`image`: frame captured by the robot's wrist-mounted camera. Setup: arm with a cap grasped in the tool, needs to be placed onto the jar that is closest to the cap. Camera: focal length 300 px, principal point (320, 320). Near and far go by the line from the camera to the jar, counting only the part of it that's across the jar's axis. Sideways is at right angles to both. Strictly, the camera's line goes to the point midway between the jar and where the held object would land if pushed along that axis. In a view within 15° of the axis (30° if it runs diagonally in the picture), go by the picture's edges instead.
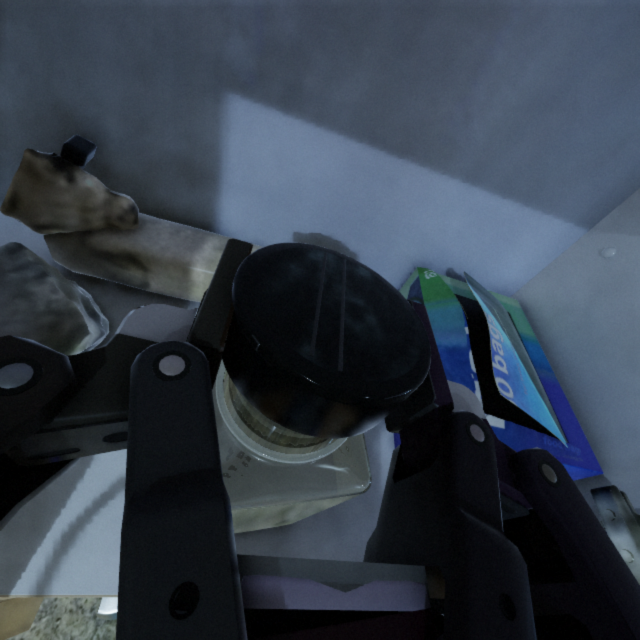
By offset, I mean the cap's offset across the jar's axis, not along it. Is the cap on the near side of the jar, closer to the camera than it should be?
Yes
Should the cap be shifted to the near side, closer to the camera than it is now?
No
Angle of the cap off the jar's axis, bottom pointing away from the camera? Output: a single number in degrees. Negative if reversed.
-8.4
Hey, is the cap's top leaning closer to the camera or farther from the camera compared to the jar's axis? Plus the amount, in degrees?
8.4° farther
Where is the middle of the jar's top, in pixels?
(305, 362)
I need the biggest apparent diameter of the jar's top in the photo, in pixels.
145
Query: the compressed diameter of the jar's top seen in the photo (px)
122
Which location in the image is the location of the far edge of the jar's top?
(330, 317)
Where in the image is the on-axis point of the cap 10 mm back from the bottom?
(327, 327)
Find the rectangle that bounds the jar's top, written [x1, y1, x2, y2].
[231, 307, 370, 435]
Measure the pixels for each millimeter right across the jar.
2.9
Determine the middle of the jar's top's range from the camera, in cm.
10.4 cm
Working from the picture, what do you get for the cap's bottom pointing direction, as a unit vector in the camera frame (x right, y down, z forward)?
[-0.39, 0.68, 0.63]
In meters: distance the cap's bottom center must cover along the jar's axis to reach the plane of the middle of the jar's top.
0.014 m
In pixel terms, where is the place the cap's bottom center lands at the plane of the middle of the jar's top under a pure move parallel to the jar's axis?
(301, 371)
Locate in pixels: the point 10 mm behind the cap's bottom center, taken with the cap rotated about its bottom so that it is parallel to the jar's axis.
(324, 330)
